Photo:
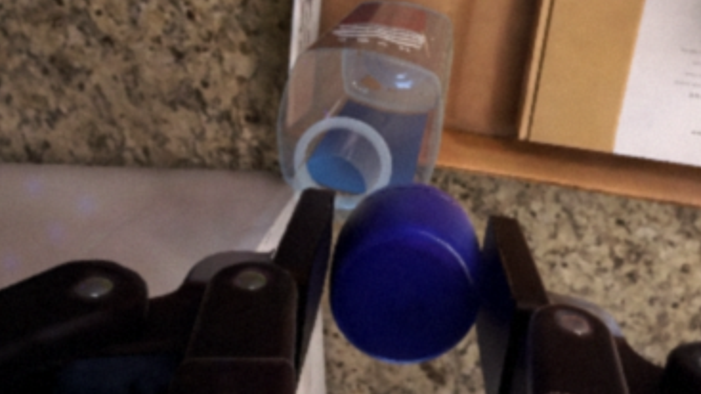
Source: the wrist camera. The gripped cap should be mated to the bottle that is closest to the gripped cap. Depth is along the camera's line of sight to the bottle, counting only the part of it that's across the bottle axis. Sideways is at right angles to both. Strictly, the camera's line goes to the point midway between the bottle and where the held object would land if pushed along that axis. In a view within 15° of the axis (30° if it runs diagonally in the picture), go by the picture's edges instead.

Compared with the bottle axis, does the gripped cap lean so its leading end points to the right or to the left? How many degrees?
2.8 deg left

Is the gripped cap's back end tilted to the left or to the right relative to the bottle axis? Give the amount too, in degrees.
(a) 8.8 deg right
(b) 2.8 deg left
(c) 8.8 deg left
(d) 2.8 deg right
d

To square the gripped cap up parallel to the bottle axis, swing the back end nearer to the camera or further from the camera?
Further

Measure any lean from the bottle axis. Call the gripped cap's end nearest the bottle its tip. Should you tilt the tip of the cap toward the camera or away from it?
toward

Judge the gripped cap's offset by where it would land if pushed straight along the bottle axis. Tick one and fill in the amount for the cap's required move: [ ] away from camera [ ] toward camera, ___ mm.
Away from camera, 20.3 mm
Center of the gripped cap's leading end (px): [408, 243]
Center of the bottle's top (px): [329, 189]
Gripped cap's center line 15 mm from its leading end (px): [406, 280]
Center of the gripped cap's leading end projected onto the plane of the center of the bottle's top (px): [425, 158]
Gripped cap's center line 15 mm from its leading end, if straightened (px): [400, 285]
